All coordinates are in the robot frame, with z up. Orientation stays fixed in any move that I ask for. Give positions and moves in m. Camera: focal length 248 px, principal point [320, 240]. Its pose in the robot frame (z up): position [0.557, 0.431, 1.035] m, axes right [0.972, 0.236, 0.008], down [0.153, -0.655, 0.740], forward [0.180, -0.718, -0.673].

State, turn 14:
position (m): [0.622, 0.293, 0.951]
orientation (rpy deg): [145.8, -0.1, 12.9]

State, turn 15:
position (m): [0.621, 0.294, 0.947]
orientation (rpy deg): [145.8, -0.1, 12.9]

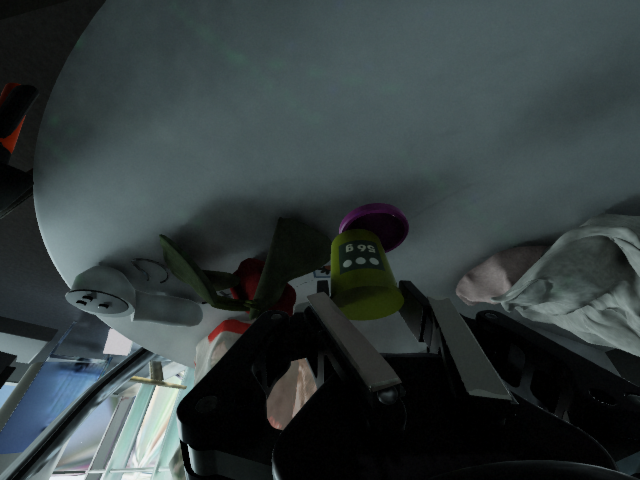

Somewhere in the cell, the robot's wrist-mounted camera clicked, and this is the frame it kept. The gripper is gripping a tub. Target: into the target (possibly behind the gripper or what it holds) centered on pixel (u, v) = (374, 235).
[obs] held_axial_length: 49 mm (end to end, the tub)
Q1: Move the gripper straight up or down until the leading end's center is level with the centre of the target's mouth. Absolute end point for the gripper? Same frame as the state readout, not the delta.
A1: [0.621, 0.294, 0.946]
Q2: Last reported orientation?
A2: [145.8, -0.1, 12.9]
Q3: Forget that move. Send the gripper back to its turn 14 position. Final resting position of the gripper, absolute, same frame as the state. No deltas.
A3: [0.622, 0.293, 0.951]
